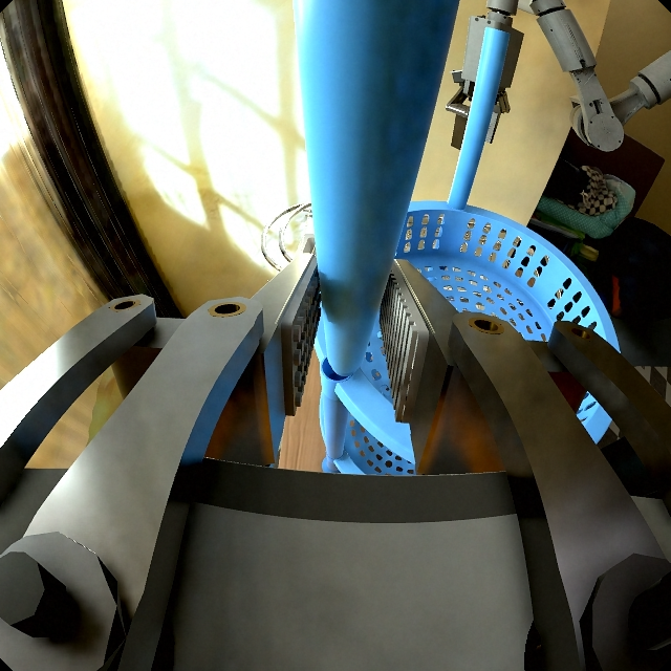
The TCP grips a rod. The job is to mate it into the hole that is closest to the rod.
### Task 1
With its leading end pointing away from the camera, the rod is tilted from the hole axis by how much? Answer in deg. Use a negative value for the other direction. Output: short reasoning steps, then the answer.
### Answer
If it were straight, the rod would be seen about 29° from end-on
It's seen about 15° from end-on
Its back end leans 29 - 15 = 14° nearer to the camera, so its leading end points further from the camera
=> 14
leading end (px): [344, 363]
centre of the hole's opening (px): [337, 366]
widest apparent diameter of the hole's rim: 30 px
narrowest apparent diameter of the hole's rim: 26 px
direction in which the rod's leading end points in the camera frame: [0.00, 0.33, 0.94]
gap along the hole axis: 4.4 mm
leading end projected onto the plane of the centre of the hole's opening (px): [344, 366]
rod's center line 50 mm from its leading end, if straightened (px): [348, 314]
